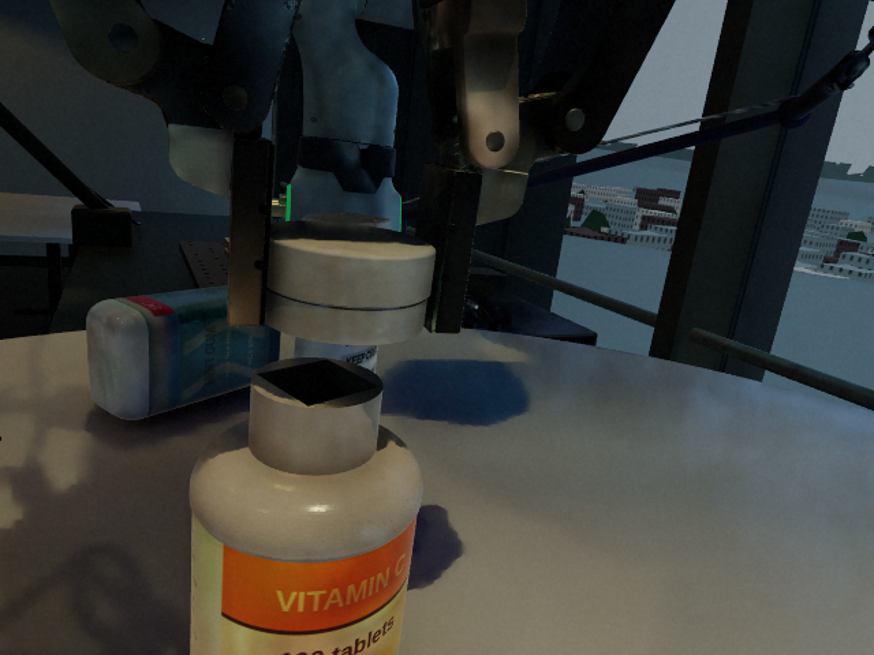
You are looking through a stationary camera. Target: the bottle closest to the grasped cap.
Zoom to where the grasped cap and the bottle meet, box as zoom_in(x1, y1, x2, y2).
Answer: zoom_in(190, 200, 530, 540)
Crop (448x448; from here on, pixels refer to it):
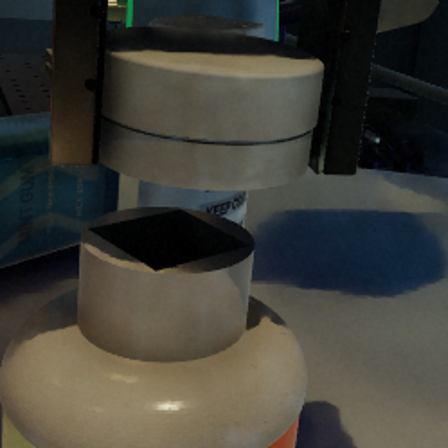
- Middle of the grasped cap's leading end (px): (201, 152)
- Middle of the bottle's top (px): (169, 237)
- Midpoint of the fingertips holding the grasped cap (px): (201, 159)
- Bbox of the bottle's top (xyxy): [80, 206, 254, 274]
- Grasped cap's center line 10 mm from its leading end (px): (206, 98)
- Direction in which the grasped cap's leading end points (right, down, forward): [-0.13, 0.94, 0.30]
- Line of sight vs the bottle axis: 67.3 degrees
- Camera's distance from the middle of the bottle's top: 14.6 cm
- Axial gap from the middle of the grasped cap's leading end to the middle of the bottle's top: 16 mm
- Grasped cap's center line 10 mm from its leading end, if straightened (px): (206, 98)
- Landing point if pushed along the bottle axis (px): (194, 236)
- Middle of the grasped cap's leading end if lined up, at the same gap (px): (176, 152)
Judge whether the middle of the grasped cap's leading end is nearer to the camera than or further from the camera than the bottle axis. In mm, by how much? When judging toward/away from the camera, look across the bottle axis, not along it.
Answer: 1 mm further
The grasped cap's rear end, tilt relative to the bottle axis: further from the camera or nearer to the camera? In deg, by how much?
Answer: 1.1 degrees nearer
